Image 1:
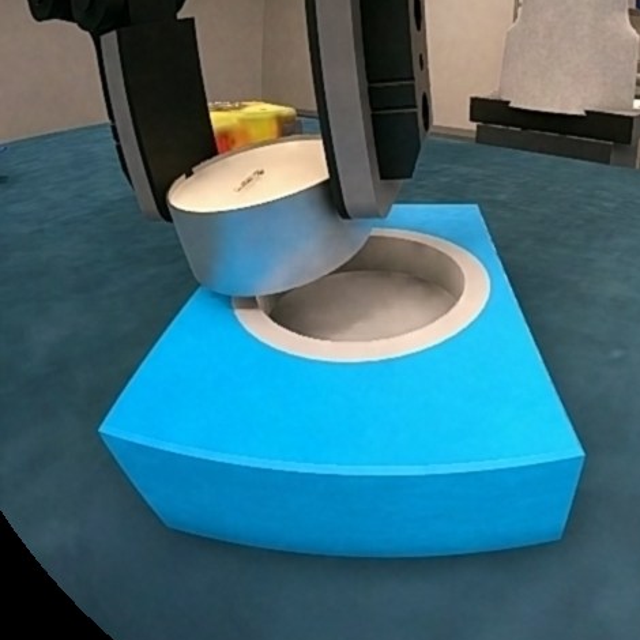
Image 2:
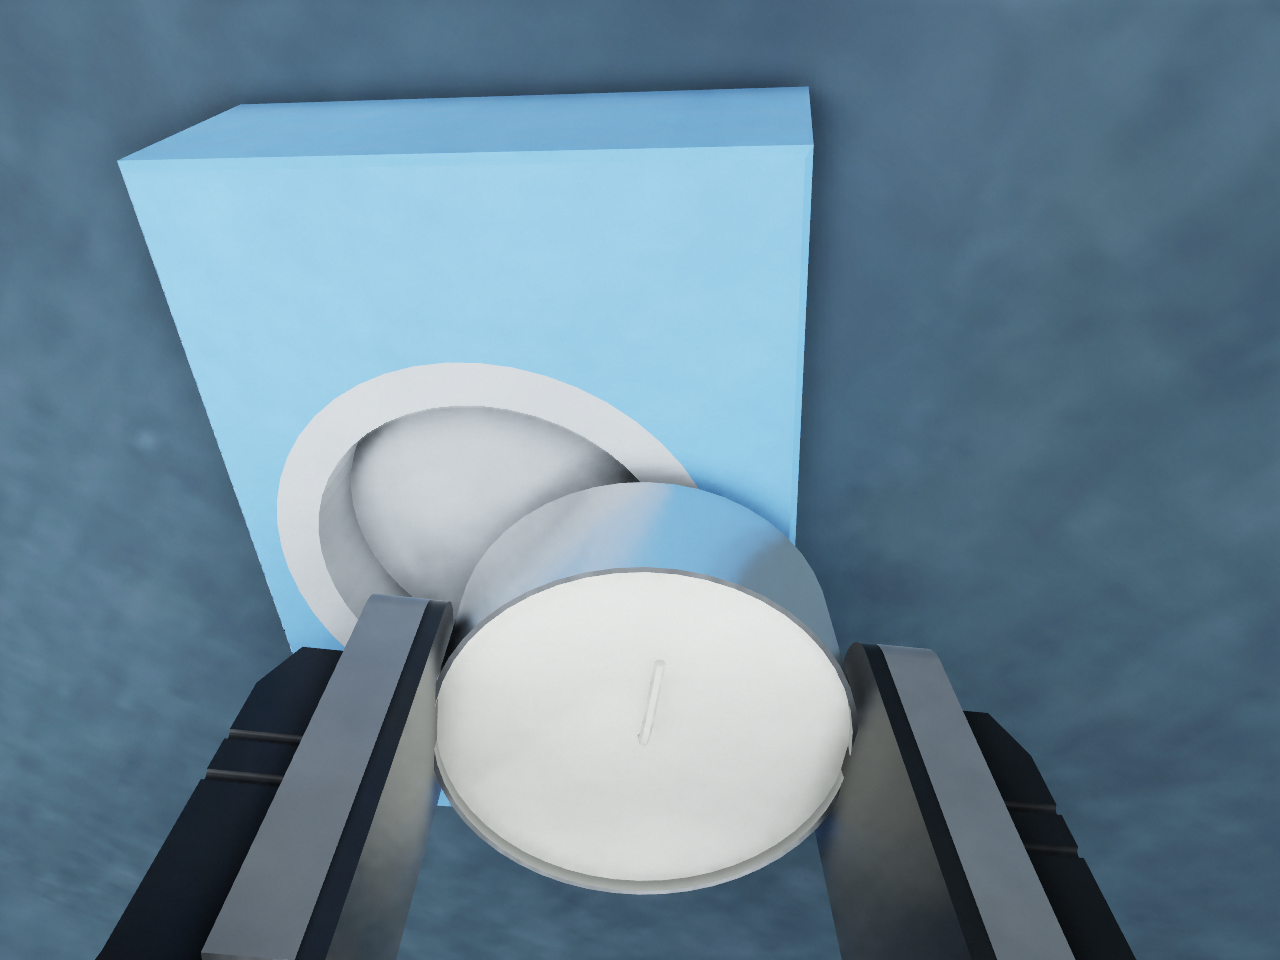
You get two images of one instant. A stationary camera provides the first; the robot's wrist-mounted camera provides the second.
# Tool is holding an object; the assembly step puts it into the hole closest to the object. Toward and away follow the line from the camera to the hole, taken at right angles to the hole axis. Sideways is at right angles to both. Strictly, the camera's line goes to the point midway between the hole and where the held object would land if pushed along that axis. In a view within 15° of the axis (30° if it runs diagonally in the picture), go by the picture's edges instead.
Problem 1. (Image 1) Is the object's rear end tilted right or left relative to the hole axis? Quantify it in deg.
Left, 9 degrees
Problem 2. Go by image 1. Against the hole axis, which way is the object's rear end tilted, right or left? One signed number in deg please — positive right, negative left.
-9
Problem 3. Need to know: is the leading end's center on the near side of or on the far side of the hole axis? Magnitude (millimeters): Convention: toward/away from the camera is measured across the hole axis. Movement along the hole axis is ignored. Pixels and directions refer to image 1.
Far side, 8.7 mm
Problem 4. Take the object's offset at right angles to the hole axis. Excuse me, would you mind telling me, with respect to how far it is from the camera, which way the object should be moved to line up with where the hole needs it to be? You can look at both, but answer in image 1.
Nearer the camera
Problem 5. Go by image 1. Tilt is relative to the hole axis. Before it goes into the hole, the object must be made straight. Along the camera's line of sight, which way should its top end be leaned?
Away from the camera
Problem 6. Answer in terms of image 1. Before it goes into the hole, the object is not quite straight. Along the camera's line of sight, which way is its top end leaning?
Toward the camera
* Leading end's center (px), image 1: [280, 238]
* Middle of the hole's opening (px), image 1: [359, 277]
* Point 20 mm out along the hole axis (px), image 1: [352, 173]
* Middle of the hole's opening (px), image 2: [498, 567]
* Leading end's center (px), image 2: [643, 643]
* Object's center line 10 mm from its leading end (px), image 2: [642, 709]
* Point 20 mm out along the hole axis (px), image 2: [440, 708]
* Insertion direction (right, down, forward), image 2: [0.13, -0.55, 0.82]
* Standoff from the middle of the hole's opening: 5.5 mm
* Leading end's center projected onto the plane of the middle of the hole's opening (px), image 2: [649, 608]
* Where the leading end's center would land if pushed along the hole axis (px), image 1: [284, 264]
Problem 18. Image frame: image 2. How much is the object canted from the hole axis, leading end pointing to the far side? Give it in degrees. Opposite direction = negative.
8
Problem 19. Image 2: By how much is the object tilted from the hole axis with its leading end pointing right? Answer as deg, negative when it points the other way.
-5
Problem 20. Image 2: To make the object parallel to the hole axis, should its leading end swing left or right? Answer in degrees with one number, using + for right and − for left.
5
